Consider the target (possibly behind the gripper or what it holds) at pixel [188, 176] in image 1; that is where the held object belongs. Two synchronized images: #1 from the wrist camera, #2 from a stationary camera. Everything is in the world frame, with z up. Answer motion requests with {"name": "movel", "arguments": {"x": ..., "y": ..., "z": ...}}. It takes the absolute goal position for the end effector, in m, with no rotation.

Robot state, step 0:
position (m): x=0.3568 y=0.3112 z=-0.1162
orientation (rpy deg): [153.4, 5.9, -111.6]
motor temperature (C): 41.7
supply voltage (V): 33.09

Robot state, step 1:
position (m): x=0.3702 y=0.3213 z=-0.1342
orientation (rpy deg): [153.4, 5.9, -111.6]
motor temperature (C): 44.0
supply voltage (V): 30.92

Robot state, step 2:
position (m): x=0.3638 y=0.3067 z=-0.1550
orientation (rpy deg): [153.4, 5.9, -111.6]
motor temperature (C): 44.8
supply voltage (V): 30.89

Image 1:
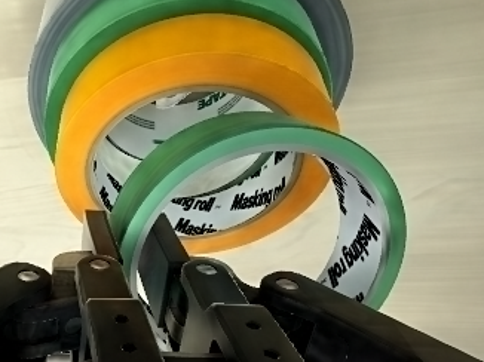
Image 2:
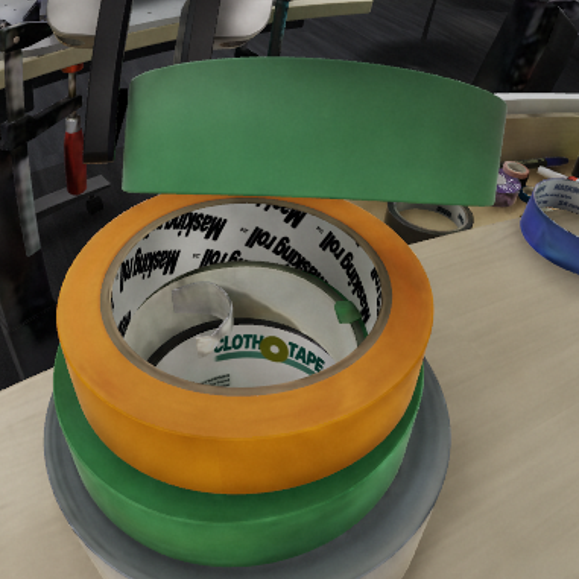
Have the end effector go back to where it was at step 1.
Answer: {"name": "movel", "arguments": {"x": 0.3702, "y": 0.3213, "z": -0.1342}}
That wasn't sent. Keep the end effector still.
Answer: {"name": "movel", "arguments": {"x": 0.3638, "y": 0.3067, "z": -0.1550}}
